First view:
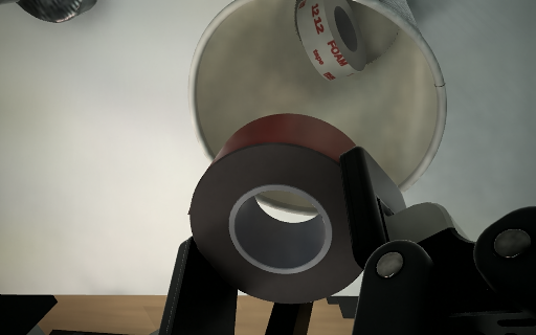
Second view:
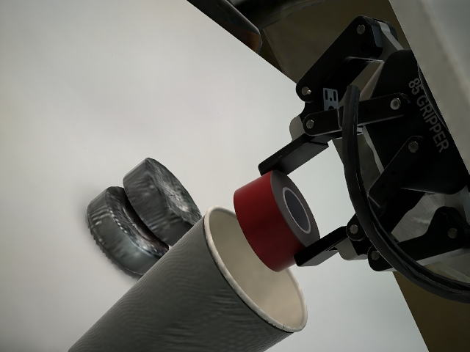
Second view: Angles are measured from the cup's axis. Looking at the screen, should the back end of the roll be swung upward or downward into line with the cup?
upward

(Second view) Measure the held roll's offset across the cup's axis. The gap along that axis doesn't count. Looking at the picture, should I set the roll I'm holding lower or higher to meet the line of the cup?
lower

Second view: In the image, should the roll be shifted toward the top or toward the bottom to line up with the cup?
Toward the bottom

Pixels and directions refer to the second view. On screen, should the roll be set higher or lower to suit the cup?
lower

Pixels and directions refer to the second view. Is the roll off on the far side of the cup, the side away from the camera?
No

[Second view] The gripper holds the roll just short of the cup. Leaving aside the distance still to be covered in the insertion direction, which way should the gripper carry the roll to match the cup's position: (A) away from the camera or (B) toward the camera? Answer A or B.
A

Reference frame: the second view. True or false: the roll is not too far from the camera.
True
